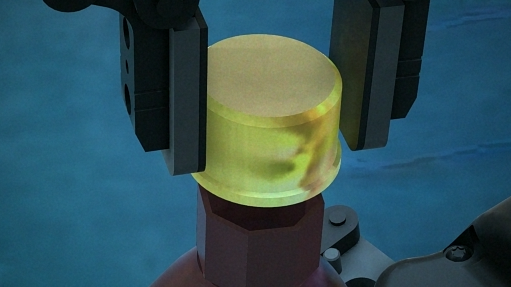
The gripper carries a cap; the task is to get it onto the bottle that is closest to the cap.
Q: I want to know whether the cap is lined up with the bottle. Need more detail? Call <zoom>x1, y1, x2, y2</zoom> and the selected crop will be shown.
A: <zoom>130, 0, 410, 280</zoom>
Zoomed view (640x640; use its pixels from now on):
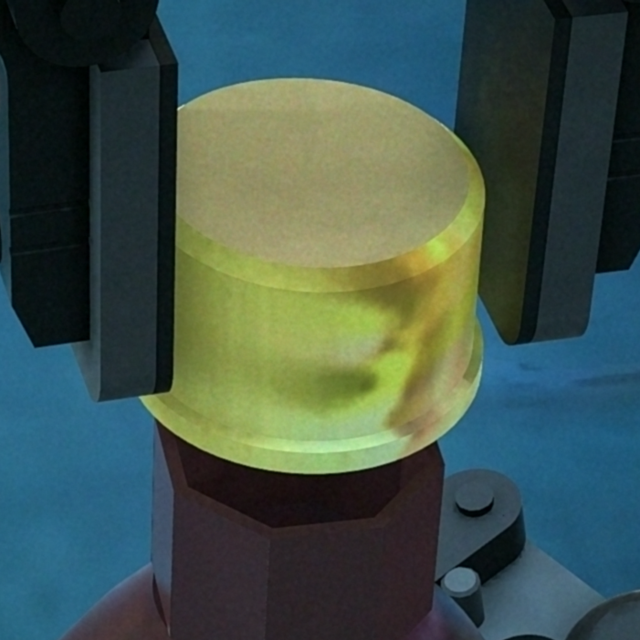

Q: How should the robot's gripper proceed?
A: Move the cap 2 mm toward the camera. Then push it straight on.

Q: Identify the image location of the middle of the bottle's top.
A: (299, 440)

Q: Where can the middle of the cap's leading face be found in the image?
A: (303, 360)

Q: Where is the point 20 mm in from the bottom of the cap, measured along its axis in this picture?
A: (314, 191)

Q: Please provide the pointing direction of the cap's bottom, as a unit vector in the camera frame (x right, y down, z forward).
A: [-0.05, 0.76, 0.64]

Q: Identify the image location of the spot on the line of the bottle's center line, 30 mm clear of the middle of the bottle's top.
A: (312, 189)

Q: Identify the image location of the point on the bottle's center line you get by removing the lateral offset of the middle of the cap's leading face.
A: (303, 372)

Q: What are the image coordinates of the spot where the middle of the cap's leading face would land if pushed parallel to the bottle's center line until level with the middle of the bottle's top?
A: (300, 428)
